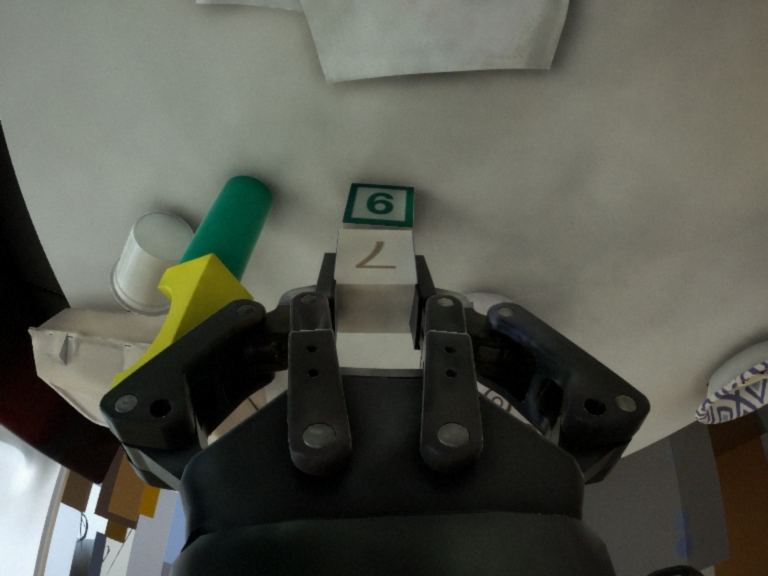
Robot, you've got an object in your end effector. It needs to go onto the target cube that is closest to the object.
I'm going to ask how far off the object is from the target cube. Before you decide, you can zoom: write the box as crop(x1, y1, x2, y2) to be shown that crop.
crop(290, 150, 470, 330)
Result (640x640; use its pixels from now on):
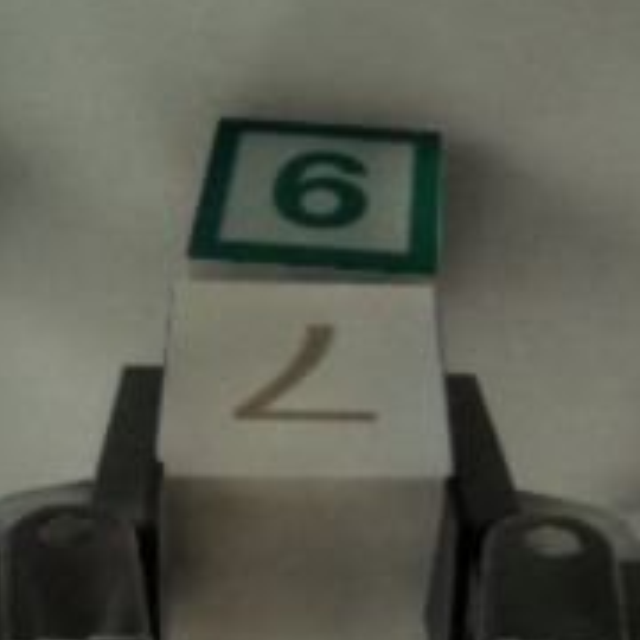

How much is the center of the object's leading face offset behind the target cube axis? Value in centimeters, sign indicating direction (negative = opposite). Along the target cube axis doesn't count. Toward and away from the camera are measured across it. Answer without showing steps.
-0.2

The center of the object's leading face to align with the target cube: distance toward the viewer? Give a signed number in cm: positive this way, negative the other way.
-0.2

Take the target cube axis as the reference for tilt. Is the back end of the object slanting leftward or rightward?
It slants rightward.

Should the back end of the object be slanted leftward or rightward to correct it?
It should be slanted leftward.

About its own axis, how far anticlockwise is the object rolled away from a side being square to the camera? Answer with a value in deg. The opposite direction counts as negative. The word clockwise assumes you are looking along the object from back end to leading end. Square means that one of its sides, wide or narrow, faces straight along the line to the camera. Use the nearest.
-1

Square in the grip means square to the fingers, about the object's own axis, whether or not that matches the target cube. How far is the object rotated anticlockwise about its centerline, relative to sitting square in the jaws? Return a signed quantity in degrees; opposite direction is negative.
+1

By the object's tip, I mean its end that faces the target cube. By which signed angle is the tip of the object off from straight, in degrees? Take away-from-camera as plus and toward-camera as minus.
+2°

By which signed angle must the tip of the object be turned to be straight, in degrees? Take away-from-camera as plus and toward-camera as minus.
-2°

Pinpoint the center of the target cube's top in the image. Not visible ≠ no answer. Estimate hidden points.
(307, 358)

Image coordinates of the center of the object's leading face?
(301, 376)

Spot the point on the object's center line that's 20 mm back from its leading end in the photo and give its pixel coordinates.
(301, 501)

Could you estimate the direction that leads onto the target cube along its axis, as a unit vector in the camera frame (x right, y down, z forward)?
[0.08, -0.76, 0.65]

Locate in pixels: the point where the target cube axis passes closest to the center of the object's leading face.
(303, 390)

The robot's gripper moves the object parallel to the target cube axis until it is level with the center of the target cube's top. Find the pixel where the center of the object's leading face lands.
(306, 344)

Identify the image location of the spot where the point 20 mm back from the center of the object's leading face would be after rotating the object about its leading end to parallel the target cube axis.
(285, 503)
